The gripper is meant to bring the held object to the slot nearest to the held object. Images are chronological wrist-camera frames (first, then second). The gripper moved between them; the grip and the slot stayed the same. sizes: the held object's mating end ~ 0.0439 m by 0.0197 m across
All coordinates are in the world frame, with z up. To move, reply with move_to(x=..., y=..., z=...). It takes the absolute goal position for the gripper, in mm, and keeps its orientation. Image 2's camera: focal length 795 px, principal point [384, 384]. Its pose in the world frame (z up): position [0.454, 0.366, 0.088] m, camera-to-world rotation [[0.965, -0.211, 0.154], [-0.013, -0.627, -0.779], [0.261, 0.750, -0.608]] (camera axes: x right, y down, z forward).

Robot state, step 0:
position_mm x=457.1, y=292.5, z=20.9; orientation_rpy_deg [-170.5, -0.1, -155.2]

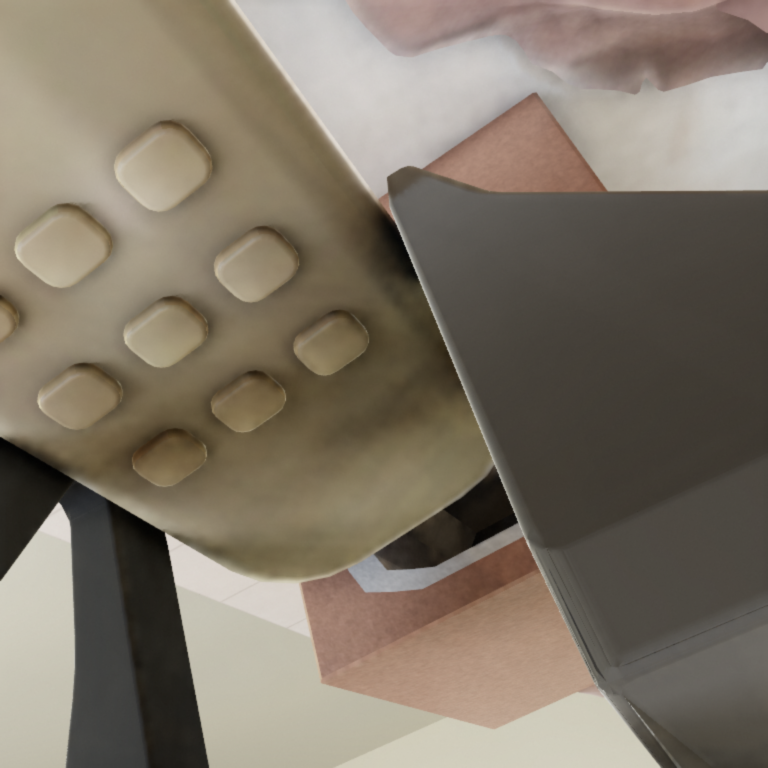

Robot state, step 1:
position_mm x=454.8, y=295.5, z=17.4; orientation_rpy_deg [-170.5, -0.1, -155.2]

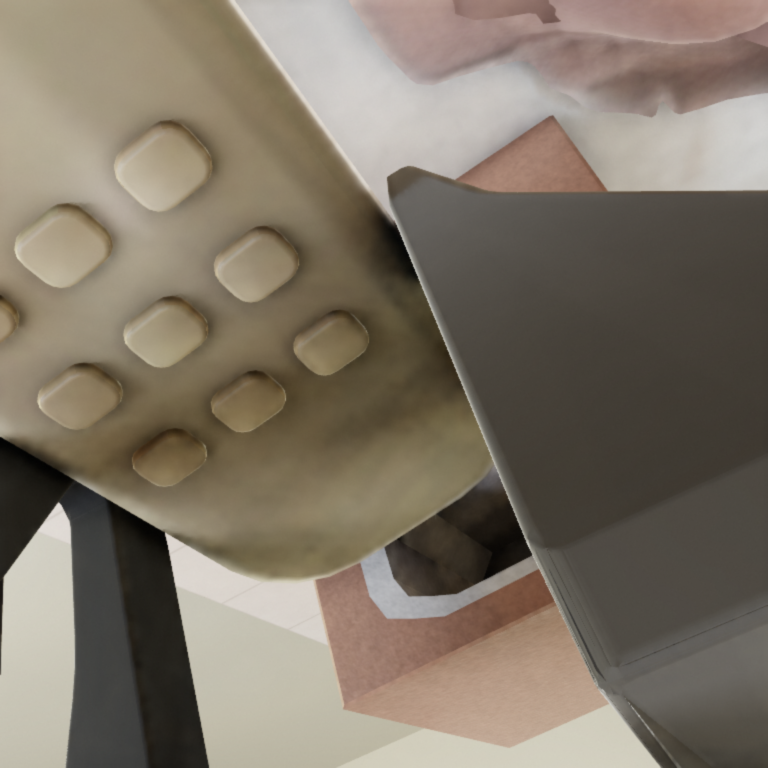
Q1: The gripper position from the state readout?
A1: x=454.8, y=295.5, z=17.4
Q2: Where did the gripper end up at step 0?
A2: x=457.1, y=292.5, z=20.9
